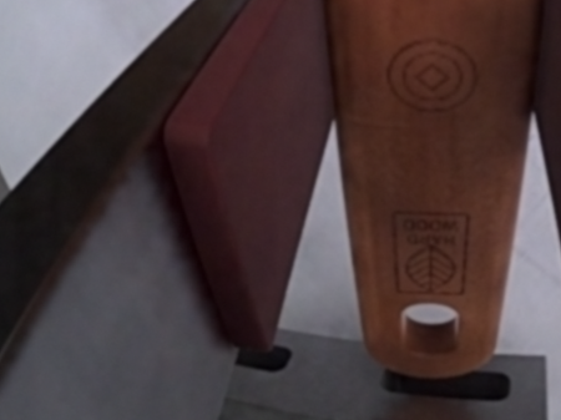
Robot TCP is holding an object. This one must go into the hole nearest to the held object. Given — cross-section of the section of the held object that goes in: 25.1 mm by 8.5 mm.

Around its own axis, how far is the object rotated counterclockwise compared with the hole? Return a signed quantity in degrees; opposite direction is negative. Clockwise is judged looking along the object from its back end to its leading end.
+6

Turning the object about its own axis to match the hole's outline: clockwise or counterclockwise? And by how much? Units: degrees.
6 degrees clockwise

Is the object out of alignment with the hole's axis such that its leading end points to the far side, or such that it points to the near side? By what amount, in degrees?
22 degrees to the far side

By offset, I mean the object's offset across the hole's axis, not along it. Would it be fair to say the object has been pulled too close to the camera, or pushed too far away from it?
pushed

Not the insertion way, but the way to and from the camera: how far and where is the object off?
2.3 mm too far from the camera

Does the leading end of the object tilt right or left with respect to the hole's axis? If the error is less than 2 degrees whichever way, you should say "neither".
neither

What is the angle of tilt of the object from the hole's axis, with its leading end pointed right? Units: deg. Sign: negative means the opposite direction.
0

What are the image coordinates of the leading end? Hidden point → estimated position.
(430, 364)

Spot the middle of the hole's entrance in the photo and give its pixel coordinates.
(445, 383)

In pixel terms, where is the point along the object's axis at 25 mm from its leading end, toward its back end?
(430, 302)

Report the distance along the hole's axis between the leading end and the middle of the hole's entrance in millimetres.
3.2 mm

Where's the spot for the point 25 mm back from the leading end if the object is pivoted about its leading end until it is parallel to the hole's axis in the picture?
(431, 266)

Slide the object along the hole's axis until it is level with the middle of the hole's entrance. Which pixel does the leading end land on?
(430, 376)
